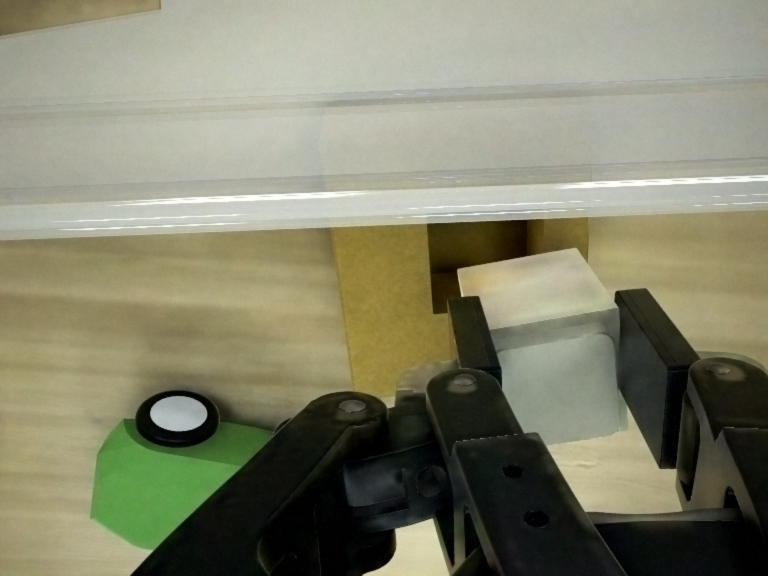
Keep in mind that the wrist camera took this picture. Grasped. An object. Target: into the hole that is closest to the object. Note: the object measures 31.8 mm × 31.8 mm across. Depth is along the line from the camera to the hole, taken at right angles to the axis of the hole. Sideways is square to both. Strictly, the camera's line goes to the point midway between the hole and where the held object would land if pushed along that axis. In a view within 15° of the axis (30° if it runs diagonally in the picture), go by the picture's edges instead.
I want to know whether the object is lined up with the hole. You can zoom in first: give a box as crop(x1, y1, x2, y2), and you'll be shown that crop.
crop(358, 166, 768, 576)
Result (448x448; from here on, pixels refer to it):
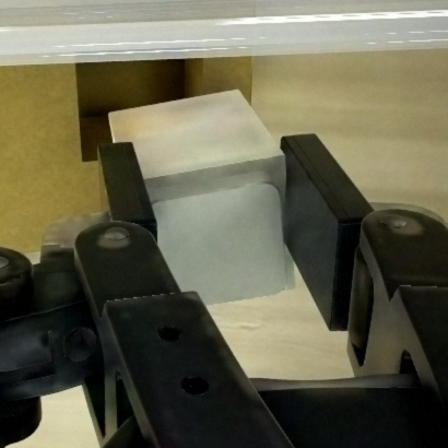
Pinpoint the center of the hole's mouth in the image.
[140, 103]
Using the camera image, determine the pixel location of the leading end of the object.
[180, 159]
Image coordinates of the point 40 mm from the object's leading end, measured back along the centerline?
[214, 241]
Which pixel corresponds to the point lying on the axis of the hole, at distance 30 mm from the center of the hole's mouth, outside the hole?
[157, 161]
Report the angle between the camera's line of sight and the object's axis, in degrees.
27°
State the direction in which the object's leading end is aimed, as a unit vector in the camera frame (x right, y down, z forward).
[0.01, -0.39, 0.92]
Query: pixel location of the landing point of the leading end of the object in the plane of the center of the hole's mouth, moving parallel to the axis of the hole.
[168, 124]
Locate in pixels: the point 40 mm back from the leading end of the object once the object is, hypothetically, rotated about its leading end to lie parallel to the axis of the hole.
[215, 258]
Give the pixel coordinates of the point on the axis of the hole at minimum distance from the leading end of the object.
[150, 137]
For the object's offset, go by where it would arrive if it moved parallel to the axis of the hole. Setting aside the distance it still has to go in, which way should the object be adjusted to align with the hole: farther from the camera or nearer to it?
Nearer
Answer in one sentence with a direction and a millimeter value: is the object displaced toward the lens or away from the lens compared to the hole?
It is displaced 9 mm away from the lens.
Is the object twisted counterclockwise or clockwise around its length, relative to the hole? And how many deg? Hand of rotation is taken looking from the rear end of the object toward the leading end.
Counterclockwise, 6°
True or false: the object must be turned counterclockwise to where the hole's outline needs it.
False
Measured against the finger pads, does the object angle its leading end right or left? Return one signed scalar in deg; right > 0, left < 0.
-1
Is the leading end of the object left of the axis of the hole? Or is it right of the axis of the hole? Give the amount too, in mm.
Right, 5 mm
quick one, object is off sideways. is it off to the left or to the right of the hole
to the right
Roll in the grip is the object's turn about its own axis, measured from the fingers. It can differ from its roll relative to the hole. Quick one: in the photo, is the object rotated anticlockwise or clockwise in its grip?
It's rotated anticlockwise in its grip.
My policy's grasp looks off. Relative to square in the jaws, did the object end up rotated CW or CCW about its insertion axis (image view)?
CCW
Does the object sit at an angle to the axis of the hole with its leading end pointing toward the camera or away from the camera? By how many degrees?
Away, 6°
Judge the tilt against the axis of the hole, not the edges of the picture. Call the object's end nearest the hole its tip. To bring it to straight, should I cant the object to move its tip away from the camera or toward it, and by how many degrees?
Tip toward the camera, 6°
